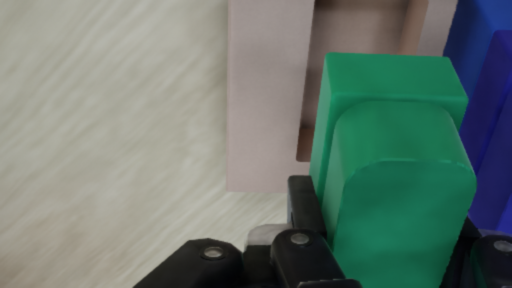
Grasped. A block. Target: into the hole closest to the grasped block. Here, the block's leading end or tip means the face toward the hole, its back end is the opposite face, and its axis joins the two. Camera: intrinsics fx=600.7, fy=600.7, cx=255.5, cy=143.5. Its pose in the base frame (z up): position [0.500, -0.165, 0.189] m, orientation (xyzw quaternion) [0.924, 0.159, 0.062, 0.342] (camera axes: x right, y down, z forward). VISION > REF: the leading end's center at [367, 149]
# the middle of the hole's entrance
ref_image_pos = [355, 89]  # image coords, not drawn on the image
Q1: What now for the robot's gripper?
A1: It's lined up and straight, so guide it straight in.

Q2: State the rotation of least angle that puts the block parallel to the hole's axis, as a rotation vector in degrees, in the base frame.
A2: [1, 1, 0]

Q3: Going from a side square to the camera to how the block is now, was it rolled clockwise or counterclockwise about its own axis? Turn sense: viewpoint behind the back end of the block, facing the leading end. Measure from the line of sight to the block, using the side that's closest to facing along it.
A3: clockwise

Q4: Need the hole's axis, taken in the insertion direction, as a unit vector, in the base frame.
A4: [0.00, 0.00, -1.00]

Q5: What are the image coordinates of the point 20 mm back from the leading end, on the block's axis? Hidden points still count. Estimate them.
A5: [378, 200]

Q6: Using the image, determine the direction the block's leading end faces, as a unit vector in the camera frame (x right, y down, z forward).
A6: [0.01, -0.64, 0.77]

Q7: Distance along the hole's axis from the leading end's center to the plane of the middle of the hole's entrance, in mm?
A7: 29.6 mm

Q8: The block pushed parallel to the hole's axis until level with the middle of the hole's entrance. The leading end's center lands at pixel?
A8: [354, 89]

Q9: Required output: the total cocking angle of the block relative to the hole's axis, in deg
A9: 1
